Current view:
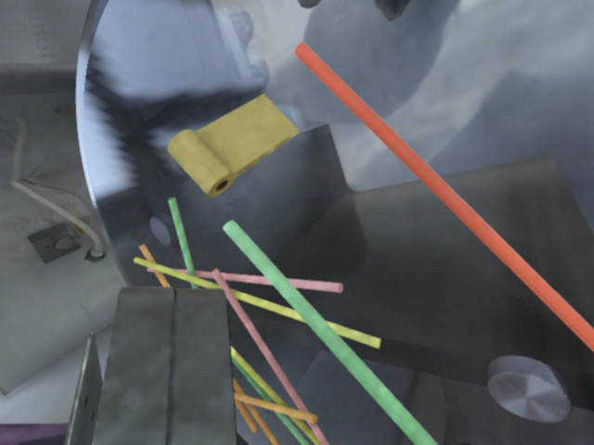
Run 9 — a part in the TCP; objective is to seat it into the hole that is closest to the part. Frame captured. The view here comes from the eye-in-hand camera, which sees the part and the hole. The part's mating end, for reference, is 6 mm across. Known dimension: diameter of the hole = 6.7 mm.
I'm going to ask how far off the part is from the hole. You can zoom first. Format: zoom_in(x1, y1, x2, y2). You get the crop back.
zoom_in(170, 150, 300, 280)
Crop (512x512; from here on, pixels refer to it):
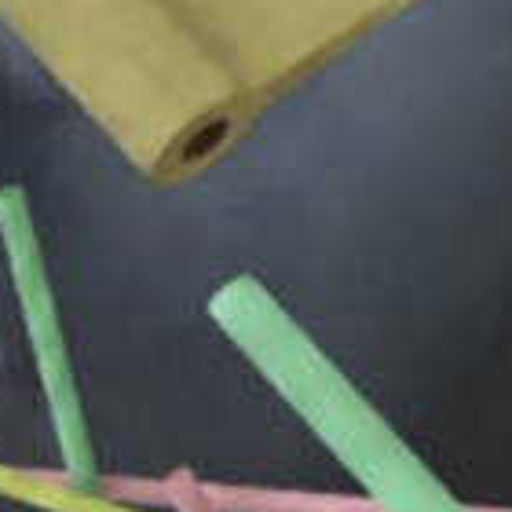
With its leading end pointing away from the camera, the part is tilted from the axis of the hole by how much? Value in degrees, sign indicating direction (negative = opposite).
8
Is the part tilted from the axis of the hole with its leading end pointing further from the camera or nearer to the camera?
further
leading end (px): (230, 294)
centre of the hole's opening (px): (205, 140)
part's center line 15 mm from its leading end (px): (318, 392)
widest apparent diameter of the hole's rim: 58 px
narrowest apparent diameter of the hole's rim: 20 px
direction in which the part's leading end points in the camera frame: [-0.68, -0.70, 0.21]
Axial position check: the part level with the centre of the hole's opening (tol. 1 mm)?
no
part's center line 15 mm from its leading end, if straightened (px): (321, 394)
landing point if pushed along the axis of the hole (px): (136, 190)
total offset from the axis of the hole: 9.6 mm
